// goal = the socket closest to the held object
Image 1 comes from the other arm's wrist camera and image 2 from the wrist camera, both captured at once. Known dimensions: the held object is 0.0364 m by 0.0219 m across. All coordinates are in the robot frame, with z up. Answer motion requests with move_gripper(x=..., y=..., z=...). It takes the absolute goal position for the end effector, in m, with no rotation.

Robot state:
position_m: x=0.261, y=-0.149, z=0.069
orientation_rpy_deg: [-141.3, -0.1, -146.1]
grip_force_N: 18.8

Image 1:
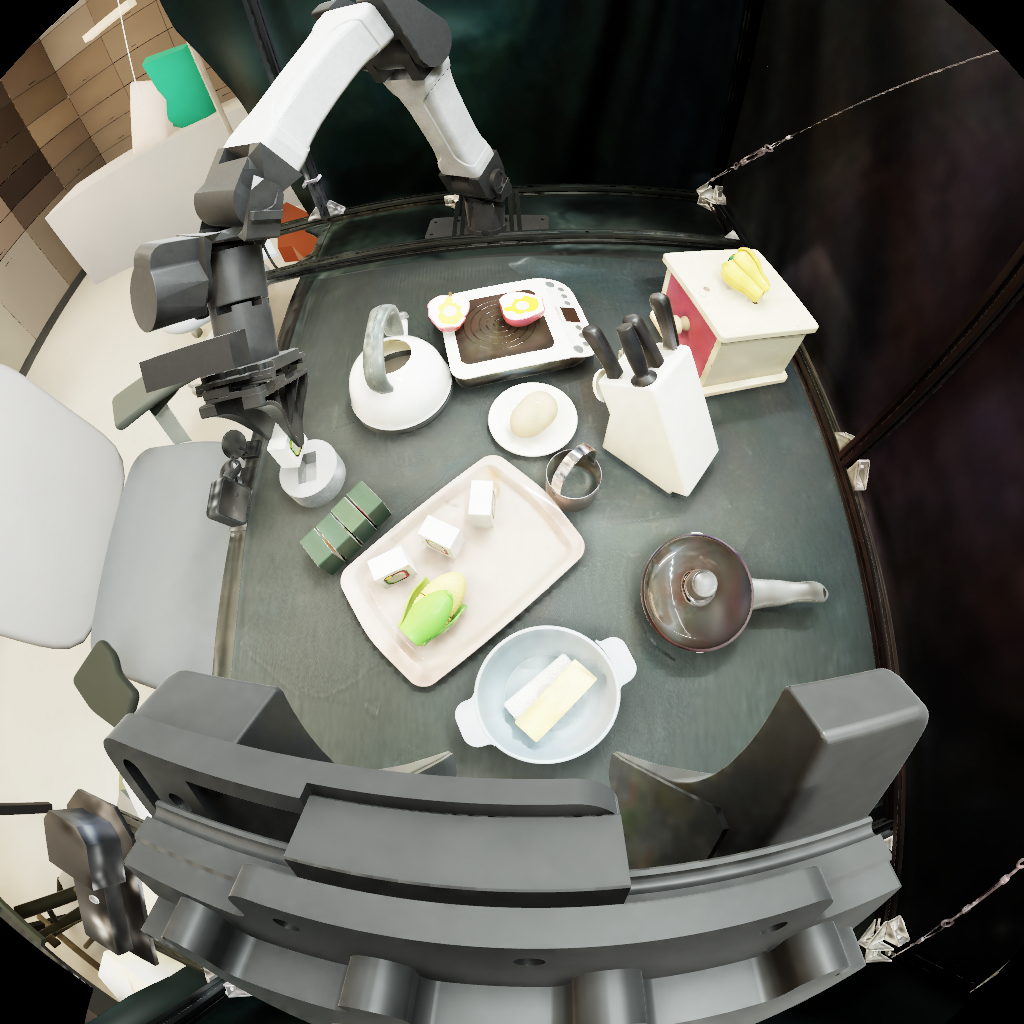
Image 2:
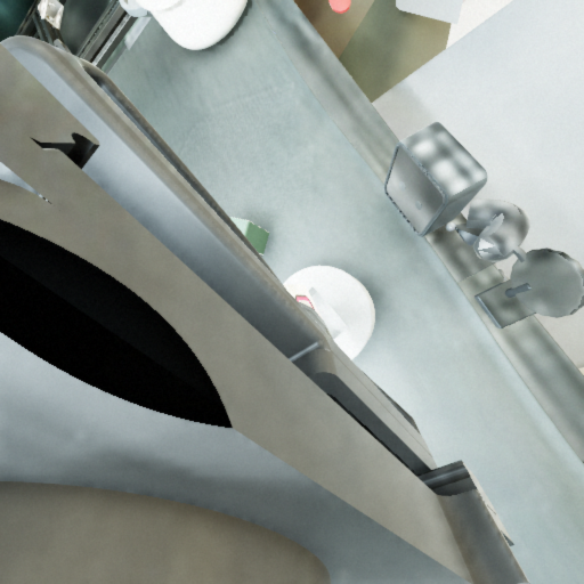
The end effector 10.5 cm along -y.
move_gripper(x=0.261, y=-0.254, z=0.069)
